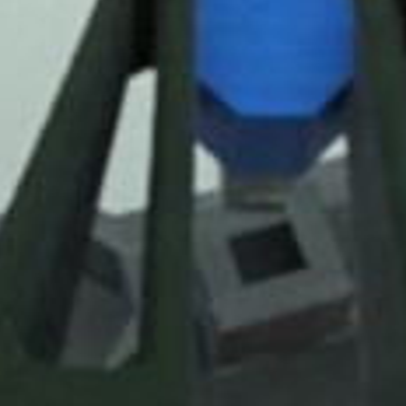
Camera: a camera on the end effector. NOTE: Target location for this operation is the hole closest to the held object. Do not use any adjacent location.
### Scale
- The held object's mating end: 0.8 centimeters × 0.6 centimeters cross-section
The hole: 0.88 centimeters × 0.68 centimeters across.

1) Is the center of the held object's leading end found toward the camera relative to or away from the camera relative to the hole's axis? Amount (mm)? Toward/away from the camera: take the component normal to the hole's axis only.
Away, 0.5 mm

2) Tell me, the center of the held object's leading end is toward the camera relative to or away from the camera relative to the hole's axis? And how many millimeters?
Away, 0.5 mm

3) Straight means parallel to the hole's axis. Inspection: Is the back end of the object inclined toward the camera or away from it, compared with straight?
The back end is inclined 9° toward the camera.

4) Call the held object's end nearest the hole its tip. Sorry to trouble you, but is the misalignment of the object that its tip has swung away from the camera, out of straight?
Yes

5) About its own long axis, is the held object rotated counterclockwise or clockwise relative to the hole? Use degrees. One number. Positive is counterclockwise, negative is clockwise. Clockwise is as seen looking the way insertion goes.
-17

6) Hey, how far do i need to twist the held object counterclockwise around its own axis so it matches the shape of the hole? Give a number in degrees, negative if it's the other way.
17
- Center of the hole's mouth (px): [266, 252]
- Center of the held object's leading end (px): [252, 187]
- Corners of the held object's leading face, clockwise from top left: [217, 162], [285, 162], [288, 212], [219, 212]
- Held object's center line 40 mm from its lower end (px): [270, 43]
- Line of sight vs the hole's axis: 25 degrees
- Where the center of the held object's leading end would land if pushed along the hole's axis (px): [245, 245]
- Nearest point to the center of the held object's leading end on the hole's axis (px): [275, 195]
